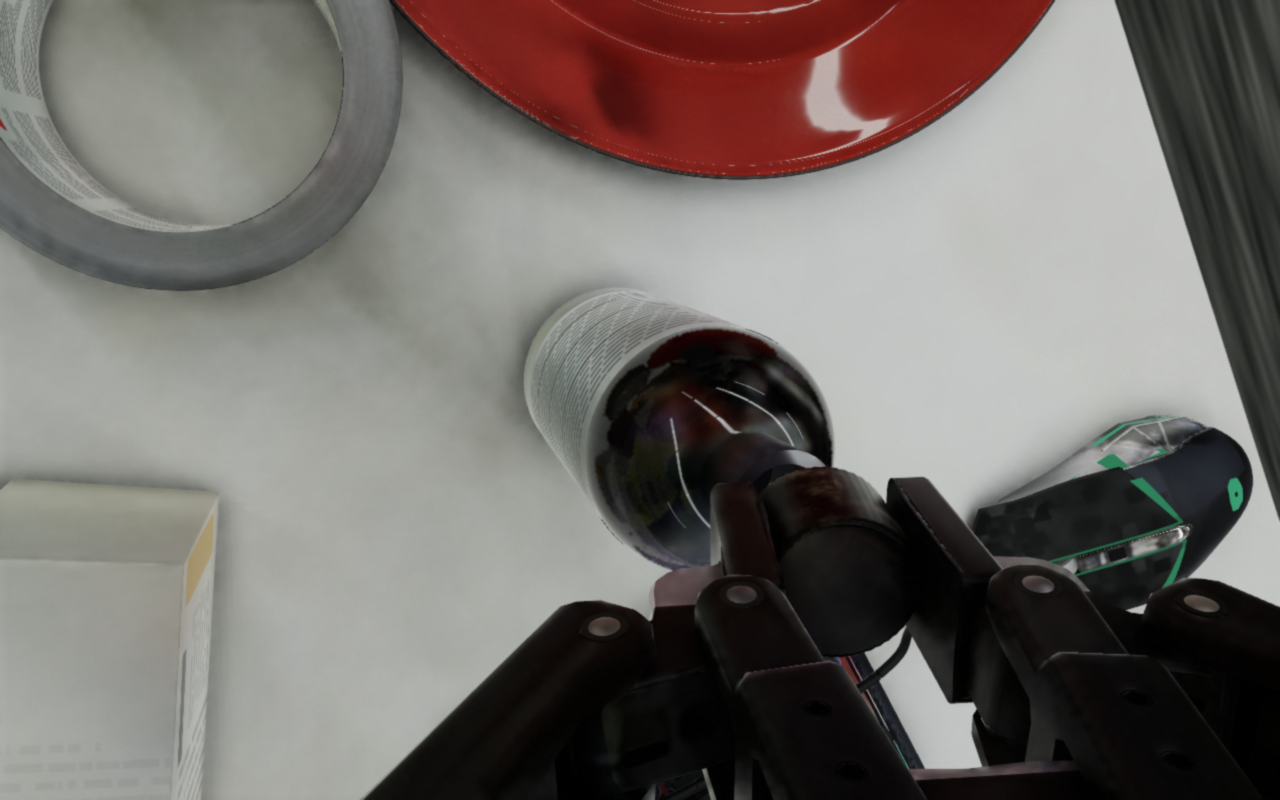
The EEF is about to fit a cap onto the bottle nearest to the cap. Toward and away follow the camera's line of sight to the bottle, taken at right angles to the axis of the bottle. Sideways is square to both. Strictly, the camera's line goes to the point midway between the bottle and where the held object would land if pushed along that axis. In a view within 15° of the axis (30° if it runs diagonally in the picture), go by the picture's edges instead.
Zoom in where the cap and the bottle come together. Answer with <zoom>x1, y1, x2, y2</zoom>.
<zoom>670, 400, 910, 640</zoom>
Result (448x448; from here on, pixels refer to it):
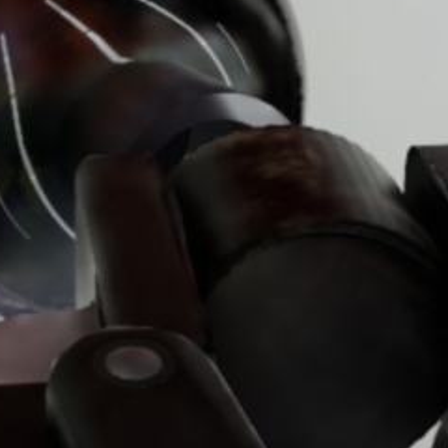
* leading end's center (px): (271, 247)
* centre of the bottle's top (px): (212, 196)
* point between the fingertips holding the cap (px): (271, 234)
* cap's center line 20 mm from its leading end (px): (319, 359)
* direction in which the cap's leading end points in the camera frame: [-0.03, -0.35, 0.94]
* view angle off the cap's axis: 30.9 deg
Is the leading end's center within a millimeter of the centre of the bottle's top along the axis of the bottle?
no
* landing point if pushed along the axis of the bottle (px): (220, 208)
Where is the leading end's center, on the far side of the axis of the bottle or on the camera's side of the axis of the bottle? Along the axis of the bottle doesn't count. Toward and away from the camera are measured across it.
far side
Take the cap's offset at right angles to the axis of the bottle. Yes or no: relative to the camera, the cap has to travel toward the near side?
Yes
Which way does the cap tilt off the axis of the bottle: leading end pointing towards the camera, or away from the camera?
away
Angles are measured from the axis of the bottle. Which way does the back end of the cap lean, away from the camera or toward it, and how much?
Toward the camera, 6.9 degrees.
